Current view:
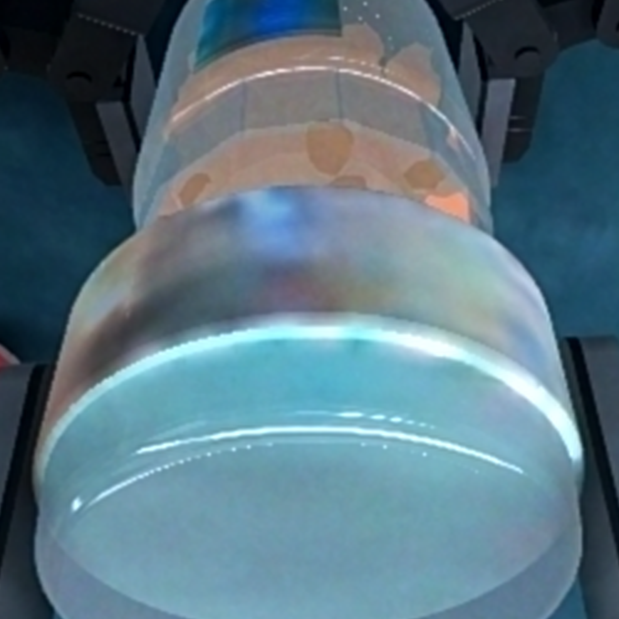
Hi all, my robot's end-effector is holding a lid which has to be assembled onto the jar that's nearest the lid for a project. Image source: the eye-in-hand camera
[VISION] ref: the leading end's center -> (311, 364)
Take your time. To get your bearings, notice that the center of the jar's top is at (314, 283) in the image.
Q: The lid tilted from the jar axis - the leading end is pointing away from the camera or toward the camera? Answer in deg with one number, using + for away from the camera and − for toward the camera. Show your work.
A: If it were straight, the lid would be seen about 43° from end-on
It's seen about 51° from end-on
Its back end leans 51 - 43 = 8° away from the camera, so its leading end points toward the camera
So: -8
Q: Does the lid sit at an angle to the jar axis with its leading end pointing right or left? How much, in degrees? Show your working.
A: Leading end at (311, 364)
30 mm back along its center line: (311, 569)
If it were straight, that would be at (314, 546)
The difference has a component of 3.5 px left
At about 8.64 px/mm, that's 3.5 / 8.64 = 0.4 mm
Its back end leans asin(0.4 / 30) = 1° that way, so its leading end points right
So: Right, 1°
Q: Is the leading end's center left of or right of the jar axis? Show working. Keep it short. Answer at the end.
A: Leading end at (311, 364), jar at (314, 283)
Gap along the axis ≈ 23.6 mm
Pushed straight on, it lands at (309, 263)
Its miss has a component of 4.7 px left
Scale that way ≈ 6.1 px/mm
Offset = 4.7 / 6.1 = 0.8 mm
So: Left
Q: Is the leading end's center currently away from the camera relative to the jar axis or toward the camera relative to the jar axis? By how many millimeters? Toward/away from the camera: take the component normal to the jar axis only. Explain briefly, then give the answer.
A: Leading end at (311, 364), jar at (314, 283)
Gap along the axis ≈ 23.6 mm
Pushed straight on, it lands at (309, 263)
Its miss has a component of 19.9 px toward the camera
Scale that way ≈ 4.9 px/mm
Offset = 19.9 / 4.9 = 4.1 mm
So: Toward, 4.1 mm
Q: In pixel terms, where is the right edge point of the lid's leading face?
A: (549, 359)
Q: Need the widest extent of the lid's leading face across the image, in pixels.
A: 484 px
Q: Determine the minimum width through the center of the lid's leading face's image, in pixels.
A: 312 px
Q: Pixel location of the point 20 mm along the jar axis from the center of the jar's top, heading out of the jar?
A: (316, 367)
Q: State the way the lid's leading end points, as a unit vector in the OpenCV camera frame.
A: [-0.03, -0.62, 0.79]
